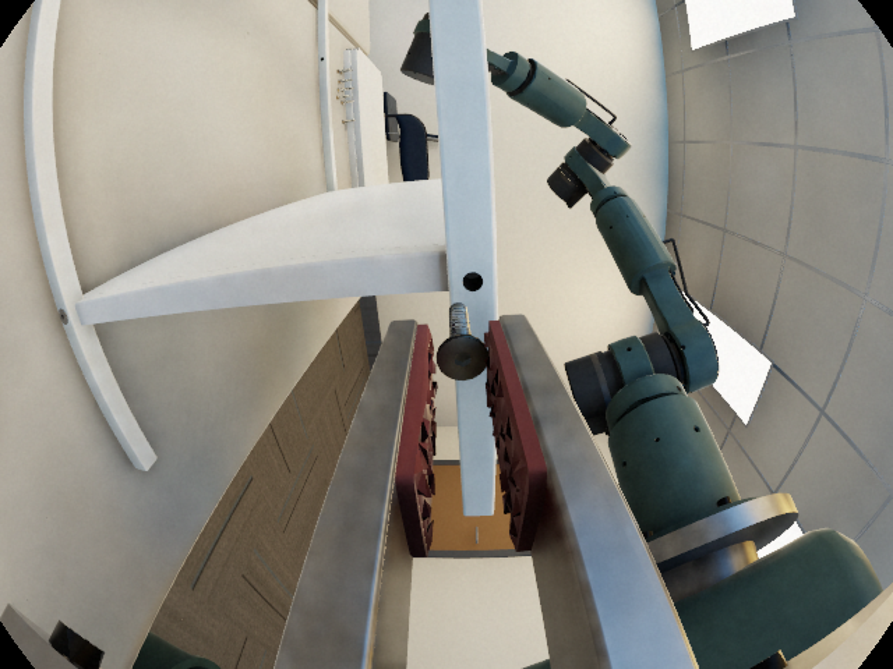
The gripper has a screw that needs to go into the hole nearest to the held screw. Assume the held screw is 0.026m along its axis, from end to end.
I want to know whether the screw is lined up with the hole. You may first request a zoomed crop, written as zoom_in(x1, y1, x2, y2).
zoom_in(390, 260, 530, 400)
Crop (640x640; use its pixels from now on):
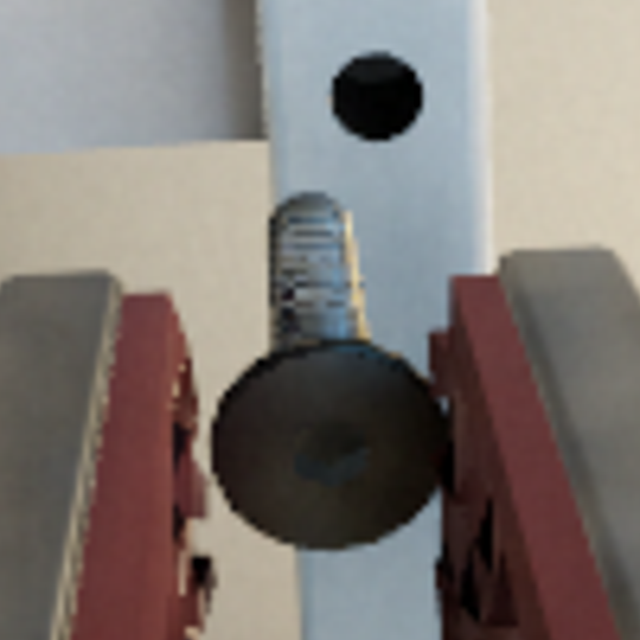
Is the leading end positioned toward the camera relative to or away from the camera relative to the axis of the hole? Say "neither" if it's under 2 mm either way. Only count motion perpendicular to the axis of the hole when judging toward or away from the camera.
neither
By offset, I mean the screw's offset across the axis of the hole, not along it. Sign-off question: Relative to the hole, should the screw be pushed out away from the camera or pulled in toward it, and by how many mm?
In toward the camera, 1 mm
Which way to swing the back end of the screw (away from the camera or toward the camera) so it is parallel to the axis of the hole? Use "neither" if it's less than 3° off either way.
neither
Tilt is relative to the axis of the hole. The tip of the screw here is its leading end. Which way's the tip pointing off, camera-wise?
Away from the camera.
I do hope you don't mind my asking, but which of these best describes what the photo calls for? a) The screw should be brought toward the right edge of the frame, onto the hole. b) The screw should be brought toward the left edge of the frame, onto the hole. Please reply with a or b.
a
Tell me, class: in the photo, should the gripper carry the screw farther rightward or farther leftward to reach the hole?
It should carry it farther rightward.
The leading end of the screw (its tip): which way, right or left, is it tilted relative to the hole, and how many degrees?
Left, 3°
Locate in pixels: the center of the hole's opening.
(376, 97)
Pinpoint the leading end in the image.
(308, 228)
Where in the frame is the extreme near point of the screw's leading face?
(308, 188)
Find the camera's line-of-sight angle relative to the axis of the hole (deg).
19°
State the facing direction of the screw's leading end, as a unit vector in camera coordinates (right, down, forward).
[-0.01, -0.43, 0.90]
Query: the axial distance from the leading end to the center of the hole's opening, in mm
21 mm
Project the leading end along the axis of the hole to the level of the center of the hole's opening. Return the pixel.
(314, 107)
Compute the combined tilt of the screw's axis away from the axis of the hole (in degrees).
4°
